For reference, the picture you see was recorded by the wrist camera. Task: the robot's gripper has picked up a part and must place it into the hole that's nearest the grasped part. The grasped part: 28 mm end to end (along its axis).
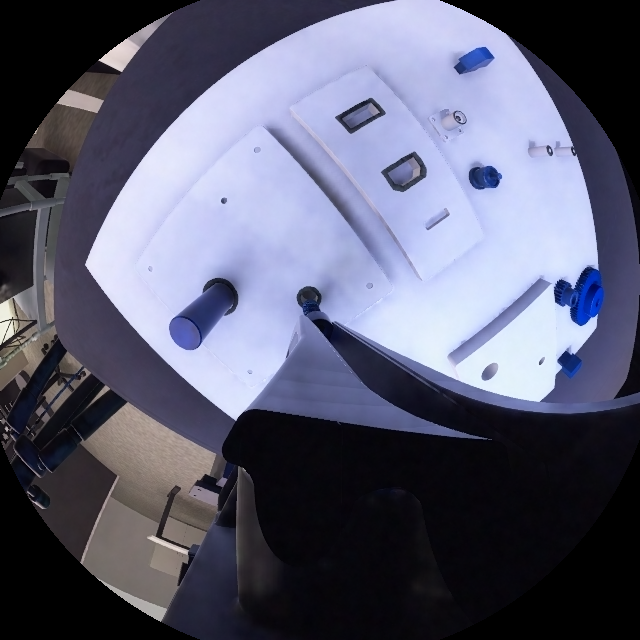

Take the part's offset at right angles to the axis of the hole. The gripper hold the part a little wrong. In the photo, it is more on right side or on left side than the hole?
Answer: Right side

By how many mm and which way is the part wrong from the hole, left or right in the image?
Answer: 1 mm right

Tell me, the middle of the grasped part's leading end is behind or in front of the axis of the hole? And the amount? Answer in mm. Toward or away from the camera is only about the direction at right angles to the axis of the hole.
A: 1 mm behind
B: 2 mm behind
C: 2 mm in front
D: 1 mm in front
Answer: B

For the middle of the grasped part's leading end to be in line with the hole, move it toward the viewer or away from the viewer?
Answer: Toward

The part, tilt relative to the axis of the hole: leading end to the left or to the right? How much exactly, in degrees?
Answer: 8° left

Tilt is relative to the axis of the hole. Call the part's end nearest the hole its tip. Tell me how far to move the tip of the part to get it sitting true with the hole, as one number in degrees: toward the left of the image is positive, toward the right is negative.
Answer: -8°

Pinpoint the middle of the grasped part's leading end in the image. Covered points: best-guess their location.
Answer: (310, 306)

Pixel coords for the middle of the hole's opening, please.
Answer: (309, 298)

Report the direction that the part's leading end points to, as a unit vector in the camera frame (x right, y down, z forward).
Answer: [-0.16, -0.43, 0.89]

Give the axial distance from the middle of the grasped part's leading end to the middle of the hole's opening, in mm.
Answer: 6

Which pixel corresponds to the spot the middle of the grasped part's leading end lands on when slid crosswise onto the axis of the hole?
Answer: (308, 302)

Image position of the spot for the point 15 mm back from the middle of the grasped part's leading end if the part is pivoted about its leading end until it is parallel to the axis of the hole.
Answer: (309, 318)

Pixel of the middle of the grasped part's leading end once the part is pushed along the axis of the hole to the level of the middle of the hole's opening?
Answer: (310, 301)

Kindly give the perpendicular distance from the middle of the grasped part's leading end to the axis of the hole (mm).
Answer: 2
